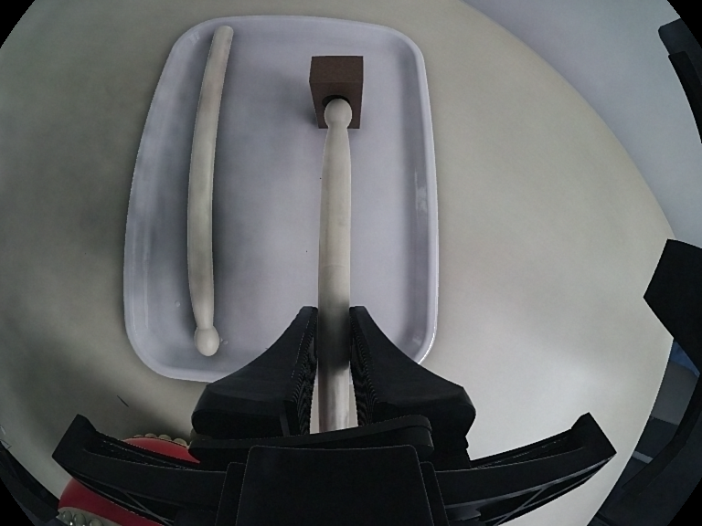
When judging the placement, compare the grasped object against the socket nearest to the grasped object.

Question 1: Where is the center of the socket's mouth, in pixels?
(335, 102)
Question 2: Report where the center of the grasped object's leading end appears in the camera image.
(338, 100)
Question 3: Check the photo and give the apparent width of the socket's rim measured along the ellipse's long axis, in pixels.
28 px
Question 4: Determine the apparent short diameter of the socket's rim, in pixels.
15 px
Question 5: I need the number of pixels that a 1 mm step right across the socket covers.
1.8
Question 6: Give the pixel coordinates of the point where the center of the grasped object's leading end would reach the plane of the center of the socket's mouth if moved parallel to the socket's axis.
(338, 99)
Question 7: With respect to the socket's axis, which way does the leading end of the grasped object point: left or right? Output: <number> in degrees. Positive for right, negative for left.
0
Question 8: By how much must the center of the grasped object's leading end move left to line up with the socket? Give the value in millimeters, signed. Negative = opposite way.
1.5
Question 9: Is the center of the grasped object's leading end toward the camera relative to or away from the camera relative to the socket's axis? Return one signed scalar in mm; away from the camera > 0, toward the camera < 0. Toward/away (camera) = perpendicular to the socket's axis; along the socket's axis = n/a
-3.2
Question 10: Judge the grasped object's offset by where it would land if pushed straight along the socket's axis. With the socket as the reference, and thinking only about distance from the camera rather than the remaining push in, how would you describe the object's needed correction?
Further from the camera
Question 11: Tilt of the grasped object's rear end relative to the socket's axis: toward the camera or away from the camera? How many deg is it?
toward, 4°
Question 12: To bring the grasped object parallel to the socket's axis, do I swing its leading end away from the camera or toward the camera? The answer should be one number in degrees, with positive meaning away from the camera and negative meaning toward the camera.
-4
